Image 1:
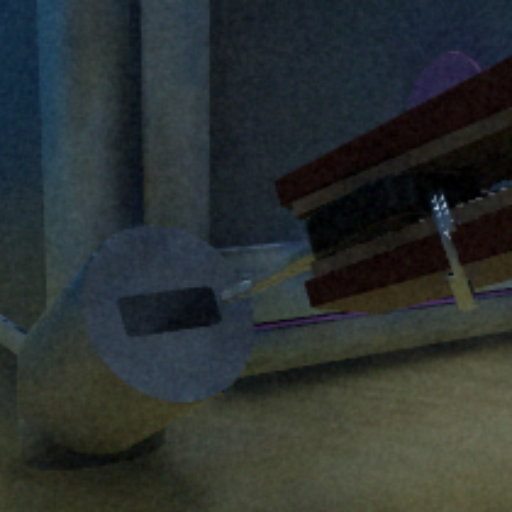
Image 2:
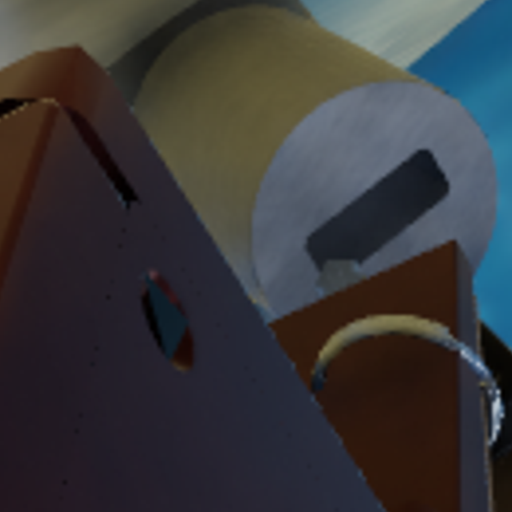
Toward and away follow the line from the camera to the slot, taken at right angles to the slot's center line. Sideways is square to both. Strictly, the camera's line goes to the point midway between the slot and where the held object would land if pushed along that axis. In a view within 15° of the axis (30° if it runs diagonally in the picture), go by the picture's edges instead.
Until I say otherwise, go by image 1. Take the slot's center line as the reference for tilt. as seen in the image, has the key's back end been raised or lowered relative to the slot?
it's been lowered.
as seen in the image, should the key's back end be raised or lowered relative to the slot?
it should be raised.
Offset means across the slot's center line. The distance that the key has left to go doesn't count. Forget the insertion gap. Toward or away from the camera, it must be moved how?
Toward the camera
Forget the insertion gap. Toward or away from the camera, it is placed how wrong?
Too far away from the camera
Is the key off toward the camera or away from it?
away
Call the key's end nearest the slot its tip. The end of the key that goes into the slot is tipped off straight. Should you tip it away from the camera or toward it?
away
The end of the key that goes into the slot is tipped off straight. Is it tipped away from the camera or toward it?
toward
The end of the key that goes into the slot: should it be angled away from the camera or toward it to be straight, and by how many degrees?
Away from the camera, 9°
